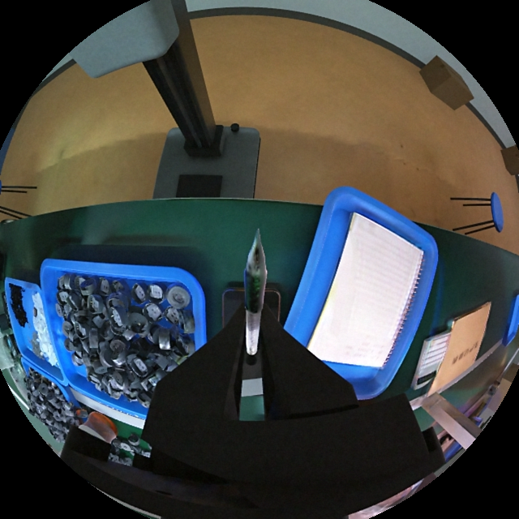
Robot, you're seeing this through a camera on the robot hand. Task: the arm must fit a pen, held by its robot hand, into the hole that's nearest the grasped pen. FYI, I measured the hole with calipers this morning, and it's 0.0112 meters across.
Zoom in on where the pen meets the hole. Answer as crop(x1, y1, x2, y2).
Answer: crop(190, 300, 290, 400)
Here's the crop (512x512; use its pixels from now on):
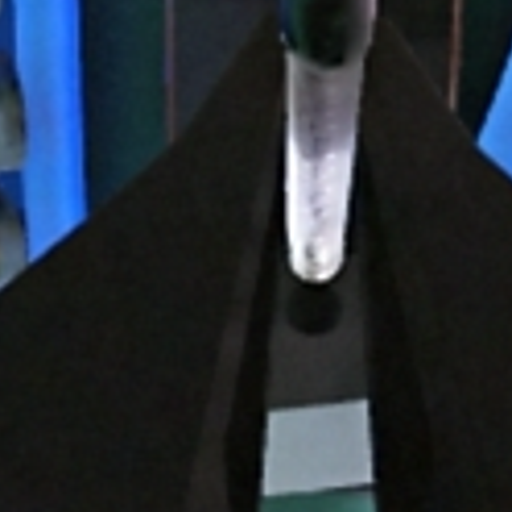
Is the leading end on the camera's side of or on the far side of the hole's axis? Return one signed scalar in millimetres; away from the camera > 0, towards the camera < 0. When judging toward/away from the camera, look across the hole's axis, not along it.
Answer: 4.8
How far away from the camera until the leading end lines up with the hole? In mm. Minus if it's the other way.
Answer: -4.8
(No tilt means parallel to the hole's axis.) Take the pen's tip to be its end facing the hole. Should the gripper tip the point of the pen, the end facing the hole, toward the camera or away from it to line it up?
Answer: Toward the camera
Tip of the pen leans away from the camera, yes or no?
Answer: Yes
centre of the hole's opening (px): (313, 309)
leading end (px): (315, 258)
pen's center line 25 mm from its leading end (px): (318, 212)
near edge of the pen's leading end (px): (313, 282)
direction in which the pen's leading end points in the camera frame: [-0.05, 0.69, 0.72]
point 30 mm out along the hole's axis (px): (317, 229)
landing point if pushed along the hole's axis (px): (313, 286)
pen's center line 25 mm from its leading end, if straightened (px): (319, 184)
